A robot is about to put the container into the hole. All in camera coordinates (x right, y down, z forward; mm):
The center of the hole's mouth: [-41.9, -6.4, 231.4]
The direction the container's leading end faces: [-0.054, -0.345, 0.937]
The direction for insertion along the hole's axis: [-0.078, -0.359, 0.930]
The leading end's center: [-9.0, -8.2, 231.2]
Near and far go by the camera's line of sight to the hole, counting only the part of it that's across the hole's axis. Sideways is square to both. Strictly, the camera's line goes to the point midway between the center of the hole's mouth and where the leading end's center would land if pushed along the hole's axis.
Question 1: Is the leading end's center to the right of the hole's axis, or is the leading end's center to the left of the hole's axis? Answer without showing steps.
Right
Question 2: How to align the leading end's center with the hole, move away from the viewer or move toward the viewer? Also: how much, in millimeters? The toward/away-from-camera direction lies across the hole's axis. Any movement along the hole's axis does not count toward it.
Away, 5 mm
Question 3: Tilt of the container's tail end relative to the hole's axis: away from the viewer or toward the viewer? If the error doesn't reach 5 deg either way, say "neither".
neither
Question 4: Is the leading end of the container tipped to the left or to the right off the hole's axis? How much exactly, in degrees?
Right, 1 deg
